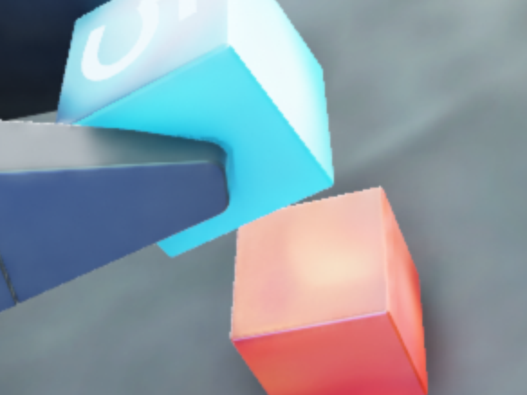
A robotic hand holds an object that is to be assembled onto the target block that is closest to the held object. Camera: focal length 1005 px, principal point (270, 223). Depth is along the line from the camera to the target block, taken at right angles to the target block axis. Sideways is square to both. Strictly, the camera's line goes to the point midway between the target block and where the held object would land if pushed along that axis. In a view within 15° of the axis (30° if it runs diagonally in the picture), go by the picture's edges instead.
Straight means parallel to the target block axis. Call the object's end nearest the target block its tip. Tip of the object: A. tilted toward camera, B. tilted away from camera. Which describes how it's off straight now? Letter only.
A

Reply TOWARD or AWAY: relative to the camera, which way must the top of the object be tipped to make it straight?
TOWARD

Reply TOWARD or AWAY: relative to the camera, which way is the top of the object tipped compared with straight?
AWAY

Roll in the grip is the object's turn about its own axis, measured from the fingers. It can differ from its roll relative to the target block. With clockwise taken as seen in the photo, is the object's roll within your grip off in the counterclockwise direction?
Yes

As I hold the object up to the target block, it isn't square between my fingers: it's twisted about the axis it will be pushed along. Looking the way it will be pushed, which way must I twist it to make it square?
Clockwise

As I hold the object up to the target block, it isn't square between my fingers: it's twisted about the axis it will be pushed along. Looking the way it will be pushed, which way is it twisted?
Counterclockwise

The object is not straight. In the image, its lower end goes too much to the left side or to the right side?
right

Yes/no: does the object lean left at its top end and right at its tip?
yes

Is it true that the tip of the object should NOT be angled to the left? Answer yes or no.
no

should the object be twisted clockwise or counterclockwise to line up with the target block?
clockwise

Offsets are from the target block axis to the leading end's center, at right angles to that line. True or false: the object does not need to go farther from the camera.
False

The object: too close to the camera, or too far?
Too close

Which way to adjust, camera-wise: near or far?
Far.

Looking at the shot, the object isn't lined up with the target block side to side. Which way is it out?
Left

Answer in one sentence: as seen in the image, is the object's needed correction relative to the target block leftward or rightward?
Its needed correction is rightward.
